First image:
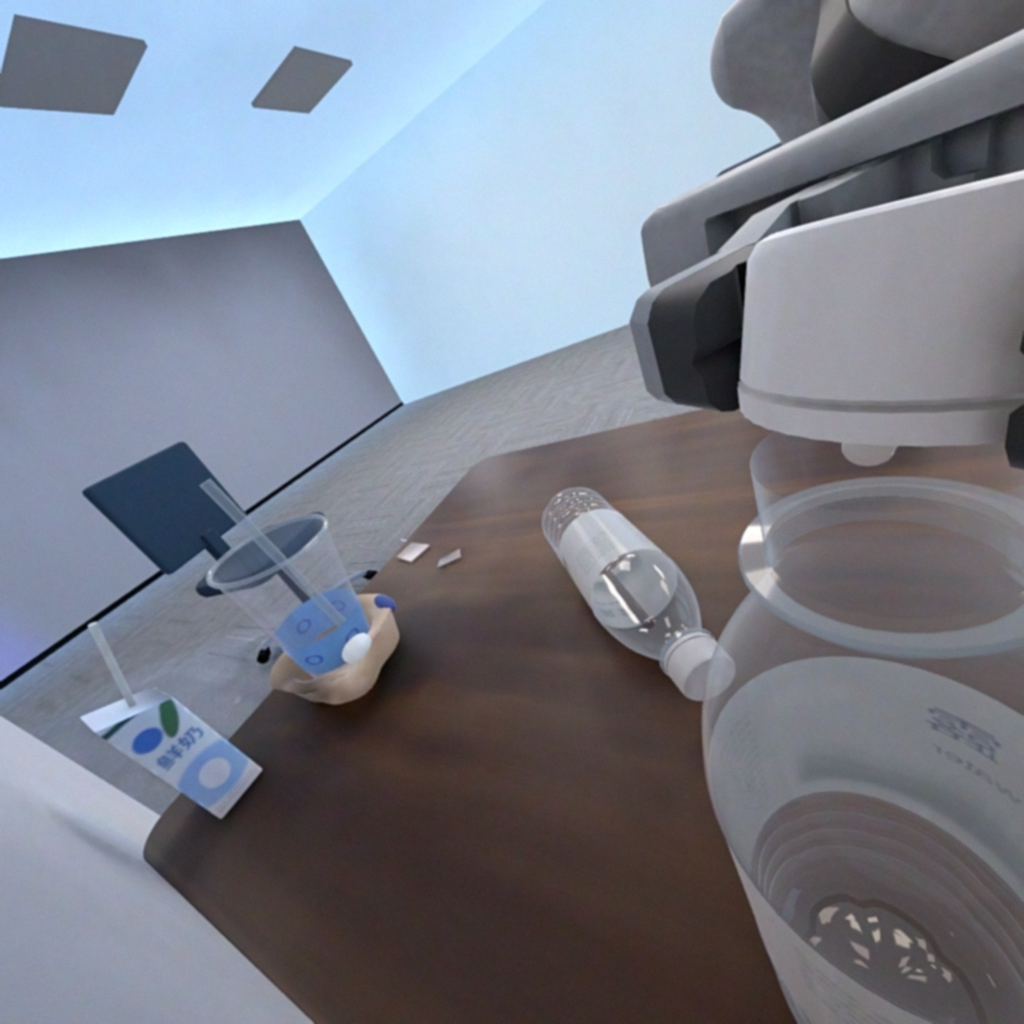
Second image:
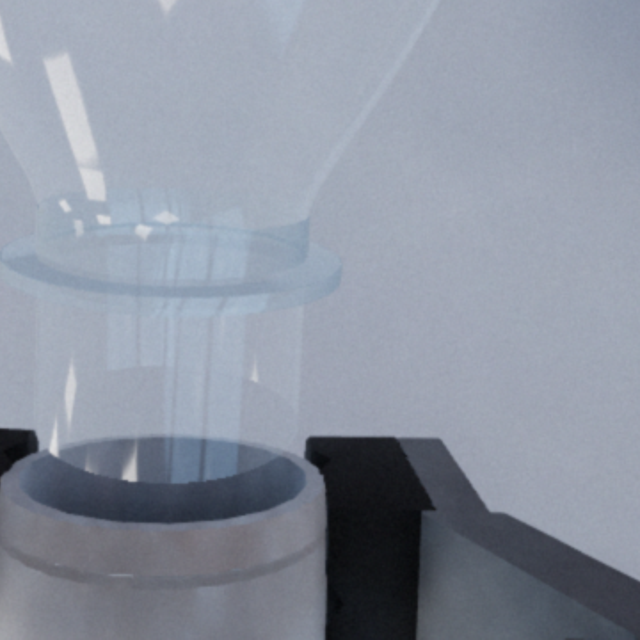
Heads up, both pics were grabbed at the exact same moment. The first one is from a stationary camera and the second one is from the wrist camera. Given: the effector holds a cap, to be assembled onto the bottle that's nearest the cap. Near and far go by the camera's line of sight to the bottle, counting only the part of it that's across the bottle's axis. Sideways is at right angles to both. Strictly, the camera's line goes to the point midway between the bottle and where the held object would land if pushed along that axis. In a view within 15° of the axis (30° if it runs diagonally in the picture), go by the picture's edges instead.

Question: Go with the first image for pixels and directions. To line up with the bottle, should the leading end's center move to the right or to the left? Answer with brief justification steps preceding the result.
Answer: Leading end at [898, 397], bottle at [880, 542]
Gap along the axis ≈ 19.1 mm
Pushed straight on, it lands at [897, 532]
Its miss has a component of 16.7 px to the right
Scale that way ≈ 10.31 px/mm
Offset = 16.7 / 10.31 = 1.6 mm
=> Left
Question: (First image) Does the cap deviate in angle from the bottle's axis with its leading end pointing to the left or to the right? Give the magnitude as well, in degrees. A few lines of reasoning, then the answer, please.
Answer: Leading end at [898, 397]
10 mm back along its center line: [918, 297]
If it were straight, that would be at [899, 305]
The difference has a component of 20.2 px to the right
At about 14.14 px/mm, that's 20.2 / 14.14 = 1.4 mm
Its tail end leans asin(1.4 / 10) = 8° that way, so its leading end points to the left
=> Left, 8°
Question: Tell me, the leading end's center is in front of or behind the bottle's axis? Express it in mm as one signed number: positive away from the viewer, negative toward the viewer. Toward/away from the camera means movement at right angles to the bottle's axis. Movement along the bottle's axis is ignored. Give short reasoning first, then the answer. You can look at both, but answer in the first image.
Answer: The first image: leading end at [898, 397], bottle at [880, 542]
The second image: leading end at [164, 472], bottle at [172, 270]
Let g be the gap along the axis, d the offset away from the first image's camera, and s the offset to the right in the first image
s ≈ 1.6 mm
In the first image it looks 16.0 mm out along the axis: 0.77 g + 0.64 d - 0.01 s = 16.0
In the second image it looks -0.1 mm across the axis (right is positive): -0.63 d + 0.78 s = -0.1
Solving: g = 19.0 mm, d = 2.1 mm
=> +2.1
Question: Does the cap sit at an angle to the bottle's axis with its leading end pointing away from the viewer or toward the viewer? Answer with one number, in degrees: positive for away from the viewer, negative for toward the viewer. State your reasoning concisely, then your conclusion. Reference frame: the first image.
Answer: If it were straight, the cap would be seen about 65° from end-on
It's seen about 75° from end-on
Its tail end leans 75 - 65 = 10° away from the viewer, so its leading end points toward the viewer
=> -10
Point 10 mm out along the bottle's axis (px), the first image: [879, 477]
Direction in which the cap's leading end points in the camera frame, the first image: [0.19, 0.88, 0.43]
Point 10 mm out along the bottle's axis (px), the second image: [169, 369]
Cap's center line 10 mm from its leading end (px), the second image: [161, 584]
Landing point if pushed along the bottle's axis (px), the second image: [171, 277]
